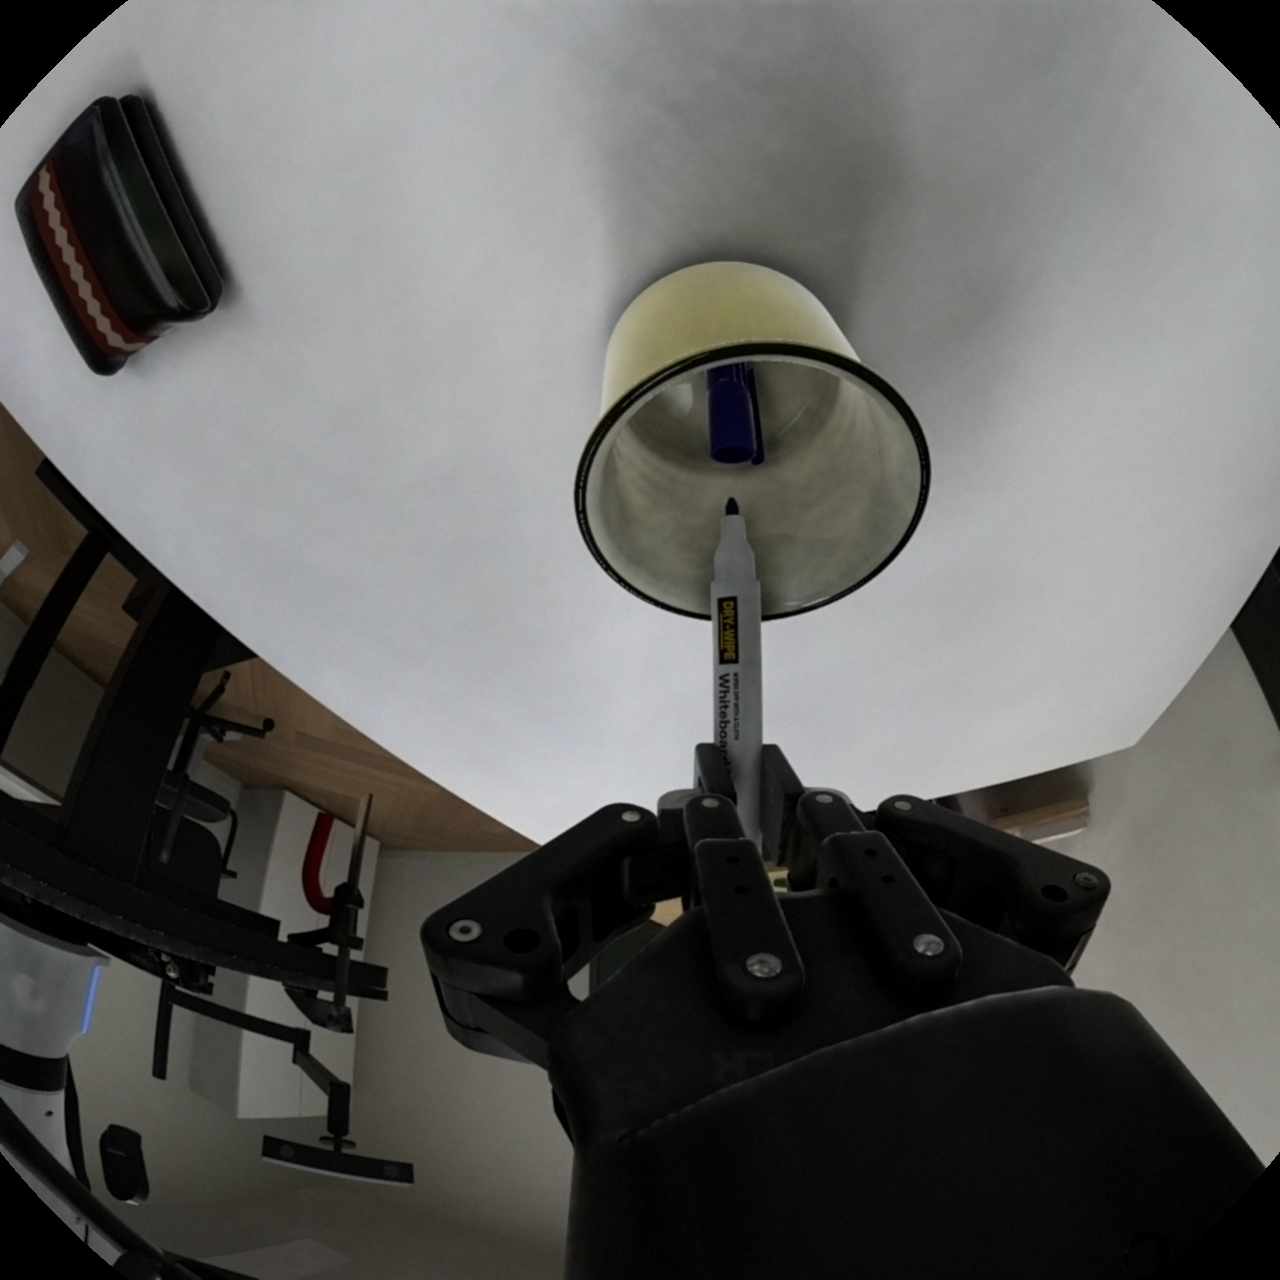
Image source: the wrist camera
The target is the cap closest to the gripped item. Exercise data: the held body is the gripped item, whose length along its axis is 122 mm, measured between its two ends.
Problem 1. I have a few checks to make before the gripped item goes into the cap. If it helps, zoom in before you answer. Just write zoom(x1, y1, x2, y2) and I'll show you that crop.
zoom(620, 420, 790, 590)
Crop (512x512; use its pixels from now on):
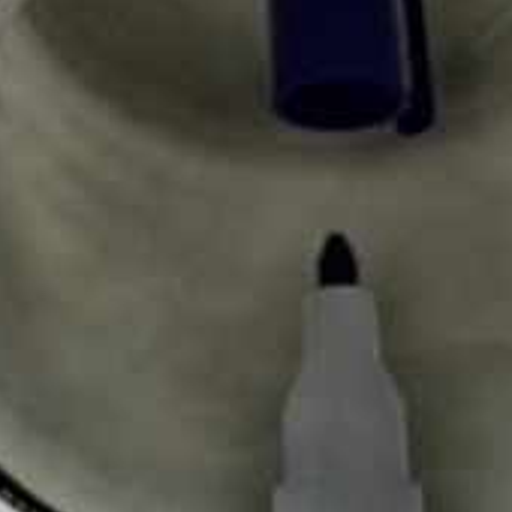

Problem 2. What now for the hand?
It's lined up and straight, so guide it straight in.

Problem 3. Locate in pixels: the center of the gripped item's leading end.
(335, 232)

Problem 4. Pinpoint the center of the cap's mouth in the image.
(340, 104)

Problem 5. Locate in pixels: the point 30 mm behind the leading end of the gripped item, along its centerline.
(347, 505)

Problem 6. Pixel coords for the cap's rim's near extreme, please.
(338, 78)

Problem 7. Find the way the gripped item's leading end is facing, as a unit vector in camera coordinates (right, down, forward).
[0.00, -0.99, 0.13]

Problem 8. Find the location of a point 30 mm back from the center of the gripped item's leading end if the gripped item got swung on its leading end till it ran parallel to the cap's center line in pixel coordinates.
(349, 505)

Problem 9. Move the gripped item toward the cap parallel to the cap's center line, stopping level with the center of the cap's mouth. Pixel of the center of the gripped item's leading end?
(327, 101)
